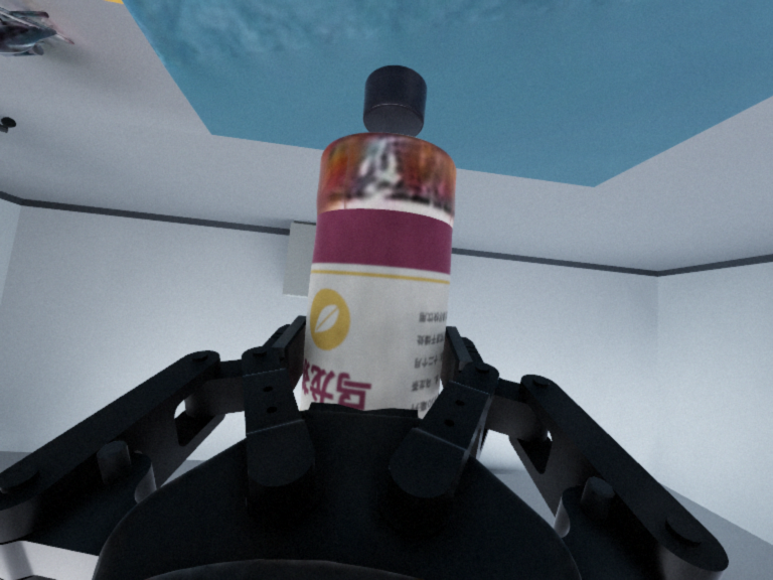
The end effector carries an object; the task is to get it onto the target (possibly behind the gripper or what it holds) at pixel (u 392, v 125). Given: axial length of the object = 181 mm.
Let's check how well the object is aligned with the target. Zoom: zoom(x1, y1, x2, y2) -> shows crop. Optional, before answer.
zoom(240, 0, 620, 380)
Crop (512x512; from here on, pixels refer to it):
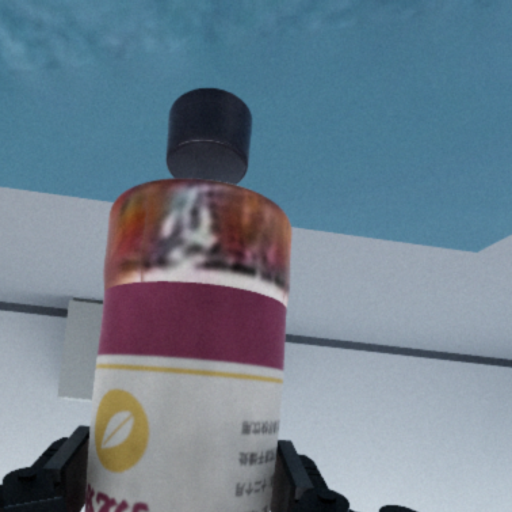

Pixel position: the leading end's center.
(201, 217)

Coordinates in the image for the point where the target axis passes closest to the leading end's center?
(201, 223)

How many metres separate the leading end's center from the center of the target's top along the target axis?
0.0207 m

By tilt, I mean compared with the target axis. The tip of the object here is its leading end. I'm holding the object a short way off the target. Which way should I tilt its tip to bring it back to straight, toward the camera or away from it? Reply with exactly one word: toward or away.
away

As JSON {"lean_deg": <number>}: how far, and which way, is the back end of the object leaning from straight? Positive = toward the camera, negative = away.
{"lean_deg": -6.1}

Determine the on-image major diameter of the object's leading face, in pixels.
169 px

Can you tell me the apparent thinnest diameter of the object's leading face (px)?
72 px

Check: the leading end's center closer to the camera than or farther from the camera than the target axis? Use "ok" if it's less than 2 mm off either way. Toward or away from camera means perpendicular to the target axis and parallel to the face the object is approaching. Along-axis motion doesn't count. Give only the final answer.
Closer

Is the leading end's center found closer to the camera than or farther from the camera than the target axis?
Closer

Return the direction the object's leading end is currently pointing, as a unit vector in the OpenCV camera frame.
[0.08, -1.00, -0.01]

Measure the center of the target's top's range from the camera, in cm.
17.0 cm

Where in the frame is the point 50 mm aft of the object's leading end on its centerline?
(189, 359)

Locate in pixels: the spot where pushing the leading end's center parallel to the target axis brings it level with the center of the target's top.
(206, 161)

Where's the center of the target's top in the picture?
(206, 169)
